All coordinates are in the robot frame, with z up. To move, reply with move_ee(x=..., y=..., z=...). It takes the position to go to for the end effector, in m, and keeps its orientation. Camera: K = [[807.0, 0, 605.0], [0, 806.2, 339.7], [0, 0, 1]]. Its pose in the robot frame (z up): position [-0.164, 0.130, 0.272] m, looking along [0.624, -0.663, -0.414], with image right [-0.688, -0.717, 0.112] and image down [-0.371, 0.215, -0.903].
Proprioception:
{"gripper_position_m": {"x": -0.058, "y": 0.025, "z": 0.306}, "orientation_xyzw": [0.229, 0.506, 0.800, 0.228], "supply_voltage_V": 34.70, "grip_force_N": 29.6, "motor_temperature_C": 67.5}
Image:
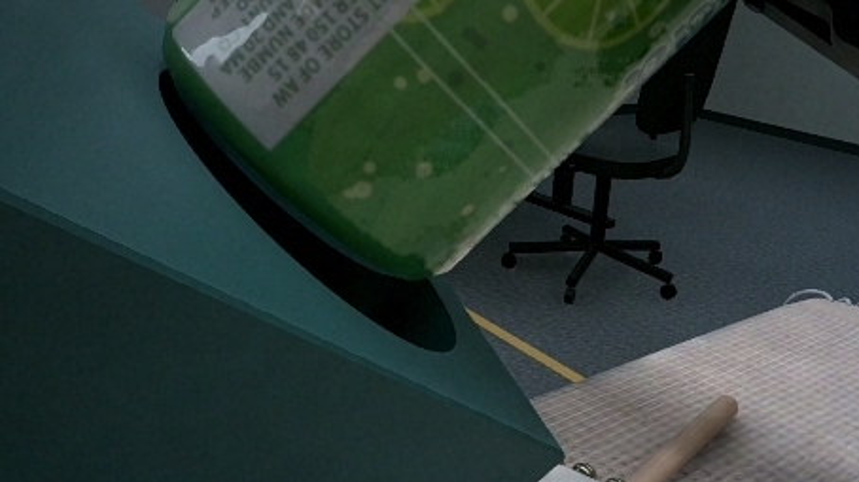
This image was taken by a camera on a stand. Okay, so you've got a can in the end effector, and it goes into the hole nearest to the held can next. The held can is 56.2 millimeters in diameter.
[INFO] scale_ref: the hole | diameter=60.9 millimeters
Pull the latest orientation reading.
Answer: [0.229, 0.506, 0.800, 0.228]
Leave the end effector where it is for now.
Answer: move_ee(x=-0.058, y=0.025, z=0.306)
